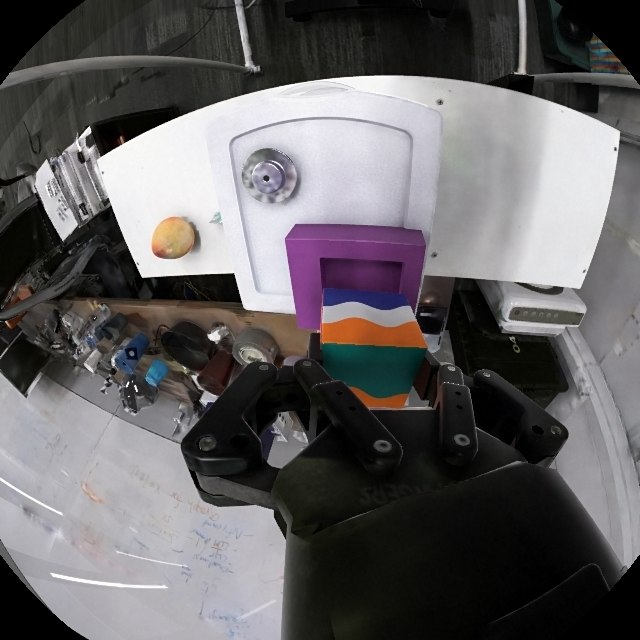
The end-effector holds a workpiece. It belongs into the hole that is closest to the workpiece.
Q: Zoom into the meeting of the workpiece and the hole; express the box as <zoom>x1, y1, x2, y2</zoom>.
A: <zoom>240, 190, 490, 440</zoom>
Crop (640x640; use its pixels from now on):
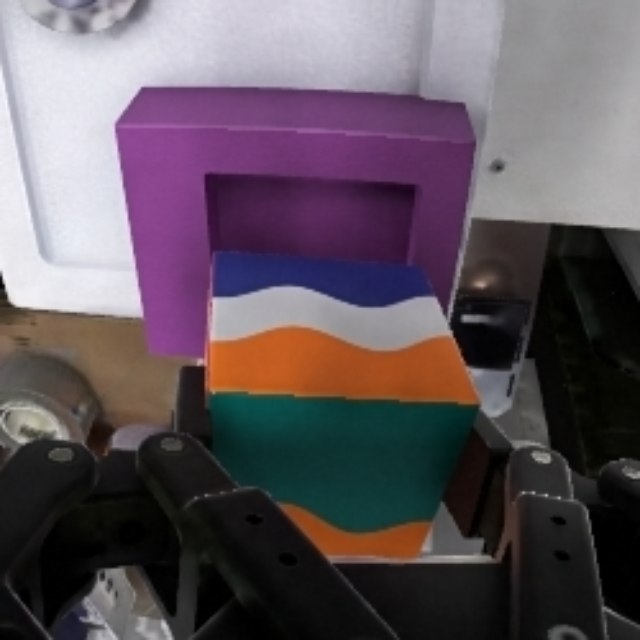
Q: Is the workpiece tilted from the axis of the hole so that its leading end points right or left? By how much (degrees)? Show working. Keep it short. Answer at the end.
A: Leading end at (306, 343)
50 mm back along its center line: (324, 472)
If it were straight, that would be at (286, 485)
The difference has a component of 35.3 px right
At about 4.31 px/mm, that's 35.3 / 4.31 = 8.2 mm
Its back end leans asin(8.2 / 50) = 9° that way, so its leading end points left
=> 9 deg left
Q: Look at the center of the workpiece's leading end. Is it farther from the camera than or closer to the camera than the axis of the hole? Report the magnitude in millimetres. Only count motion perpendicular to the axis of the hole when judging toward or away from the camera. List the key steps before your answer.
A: Leading end at (306, 343), hole at (310, 266)
Gap along the axis ≈ 27.4 mm
Pushed straight in, it lands at (313, 285)
Its miss has a component of 17.7 px farther from the camera
Scale that way ≈ 2.59 px/mm
Offset = 17.7 / 2.59 = 6.8 mm
=> 6.8 mm farther
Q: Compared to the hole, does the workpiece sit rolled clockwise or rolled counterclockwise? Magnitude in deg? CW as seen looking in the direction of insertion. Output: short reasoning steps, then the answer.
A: Across its leading end, its midline runs from (206, 337) to (402, 349)
Matched to the hole, that would run from (206, 346) to (403, 340)
So it's rolled about 6° clockwise
=> 6 deg clockwise
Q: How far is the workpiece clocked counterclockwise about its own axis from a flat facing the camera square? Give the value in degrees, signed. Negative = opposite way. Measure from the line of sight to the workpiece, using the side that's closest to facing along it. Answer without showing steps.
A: -15
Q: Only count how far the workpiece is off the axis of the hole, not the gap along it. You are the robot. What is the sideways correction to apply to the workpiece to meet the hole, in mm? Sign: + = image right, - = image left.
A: -1.8 mm
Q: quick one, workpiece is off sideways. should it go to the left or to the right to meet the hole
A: to the left
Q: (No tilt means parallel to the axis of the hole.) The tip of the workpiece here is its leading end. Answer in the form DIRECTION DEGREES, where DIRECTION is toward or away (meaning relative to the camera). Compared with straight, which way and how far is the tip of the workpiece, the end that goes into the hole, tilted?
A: away 7
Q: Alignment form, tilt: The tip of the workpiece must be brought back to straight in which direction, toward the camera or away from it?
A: The tip must be brought back 7° toward the camera.
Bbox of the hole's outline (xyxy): [203, 172, 422, 350]
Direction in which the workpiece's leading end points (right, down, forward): [0.03, -0.58, 0.82]
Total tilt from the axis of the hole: 12 deg
